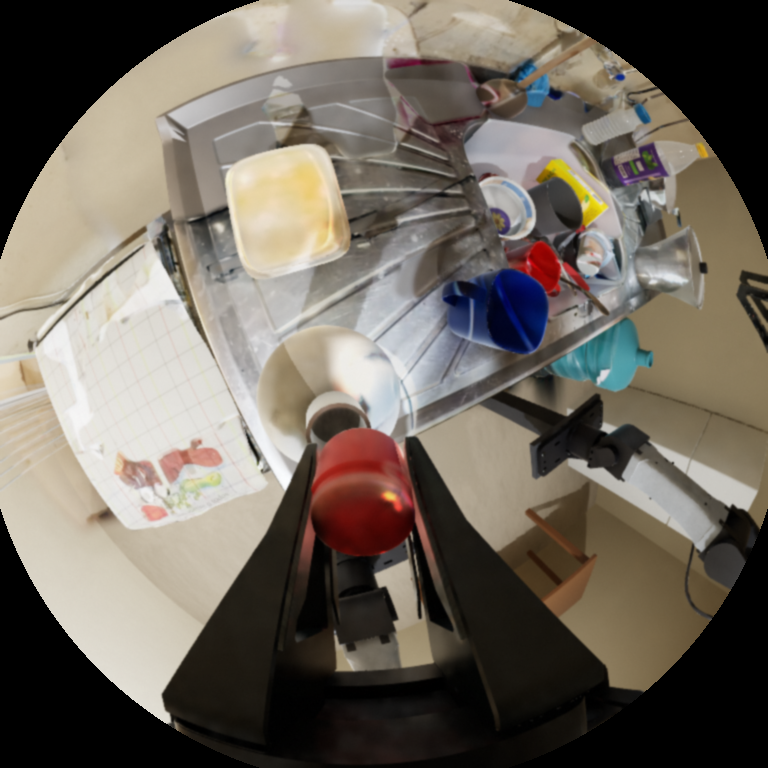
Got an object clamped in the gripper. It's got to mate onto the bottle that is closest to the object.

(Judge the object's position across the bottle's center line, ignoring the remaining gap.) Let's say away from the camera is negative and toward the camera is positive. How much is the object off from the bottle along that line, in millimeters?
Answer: -9.8 mm
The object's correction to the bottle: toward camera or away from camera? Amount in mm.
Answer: Toward camera, 9.8 mm.
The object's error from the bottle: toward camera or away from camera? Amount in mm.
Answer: Away from camera, 9.8 mm.
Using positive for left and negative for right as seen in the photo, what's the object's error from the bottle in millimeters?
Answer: -3.8 mm
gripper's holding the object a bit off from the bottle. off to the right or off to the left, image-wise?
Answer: to the right
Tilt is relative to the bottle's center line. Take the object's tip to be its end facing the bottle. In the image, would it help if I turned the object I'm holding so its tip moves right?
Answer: No
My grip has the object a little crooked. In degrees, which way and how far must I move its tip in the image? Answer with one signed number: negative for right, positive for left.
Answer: 10.3°
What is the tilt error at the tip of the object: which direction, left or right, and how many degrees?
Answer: Right, 10.3°
